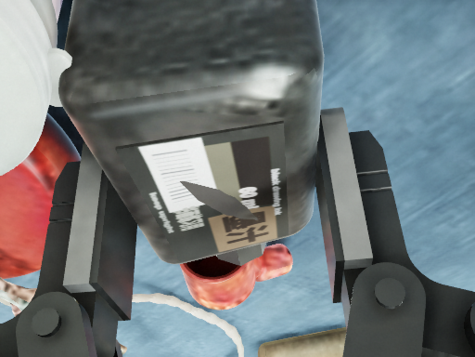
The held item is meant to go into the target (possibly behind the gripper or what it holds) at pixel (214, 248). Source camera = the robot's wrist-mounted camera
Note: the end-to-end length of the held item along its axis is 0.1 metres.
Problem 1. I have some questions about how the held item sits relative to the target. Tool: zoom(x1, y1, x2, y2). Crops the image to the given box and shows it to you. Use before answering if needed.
zoom(100, 0, 390, 290)
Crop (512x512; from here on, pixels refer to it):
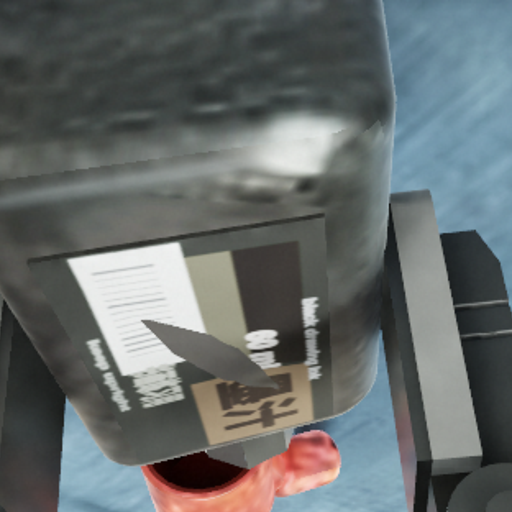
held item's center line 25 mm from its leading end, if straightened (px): [230, 338]
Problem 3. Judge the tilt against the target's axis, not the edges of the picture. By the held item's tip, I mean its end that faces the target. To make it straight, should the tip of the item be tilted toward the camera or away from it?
The tip should be tilted 10° toward the camera.
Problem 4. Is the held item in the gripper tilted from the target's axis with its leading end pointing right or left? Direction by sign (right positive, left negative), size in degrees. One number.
2
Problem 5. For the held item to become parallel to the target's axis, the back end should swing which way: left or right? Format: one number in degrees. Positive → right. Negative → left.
2
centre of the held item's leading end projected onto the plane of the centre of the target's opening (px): [248, 431]
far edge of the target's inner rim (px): [192, 392]
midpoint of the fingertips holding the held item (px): [210, 284]
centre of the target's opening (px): [202, 438]
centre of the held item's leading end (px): [245, 417]
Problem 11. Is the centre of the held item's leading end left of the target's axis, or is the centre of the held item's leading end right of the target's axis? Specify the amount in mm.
right, 8.8 mm
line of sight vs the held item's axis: 22°
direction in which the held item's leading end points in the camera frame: [0.10, 0.46, 0.88]
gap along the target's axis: 5.0 mm
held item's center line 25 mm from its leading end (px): [231, 361]
